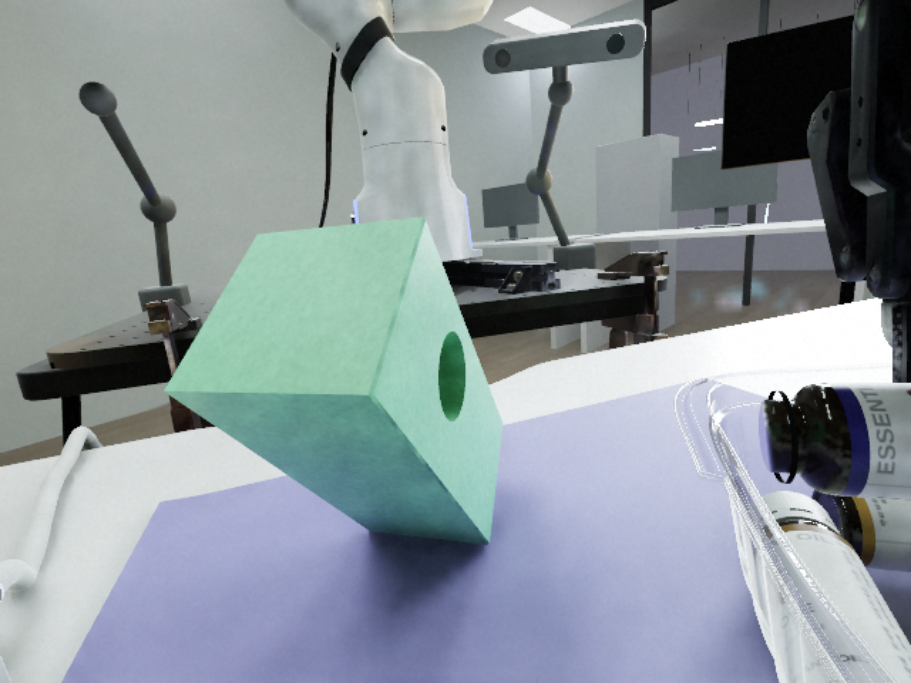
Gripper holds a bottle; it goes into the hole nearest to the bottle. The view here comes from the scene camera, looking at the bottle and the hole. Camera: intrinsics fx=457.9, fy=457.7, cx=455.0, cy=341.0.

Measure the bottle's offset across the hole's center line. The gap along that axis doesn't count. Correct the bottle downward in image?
No
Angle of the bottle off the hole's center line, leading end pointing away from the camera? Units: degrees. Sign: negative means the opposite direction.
4
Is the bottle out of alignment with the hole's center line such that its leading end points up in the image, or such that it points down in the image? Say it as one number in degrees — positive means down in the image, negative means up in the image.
0
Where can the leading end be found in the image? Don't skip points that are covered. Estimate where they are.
(767, 435)
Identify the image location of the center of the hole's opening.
(453, 376)
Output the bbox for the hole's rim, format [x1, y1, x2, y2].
[438, 331, 465, 421]
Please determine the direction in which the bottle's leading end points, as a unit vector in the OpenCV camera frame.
[-0.93, 0.03, 0.36]
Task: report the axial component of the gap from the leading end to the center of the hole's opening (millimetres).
75.3 mm
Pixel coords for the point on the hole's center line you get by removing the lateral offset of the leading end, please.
(762, 377)
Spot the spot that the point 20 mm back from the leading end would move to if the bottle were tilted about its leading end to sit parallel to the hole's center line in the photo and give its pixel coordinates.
(875, 439)
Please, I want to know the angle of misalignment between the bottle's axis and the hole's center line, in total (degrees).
4 degrees
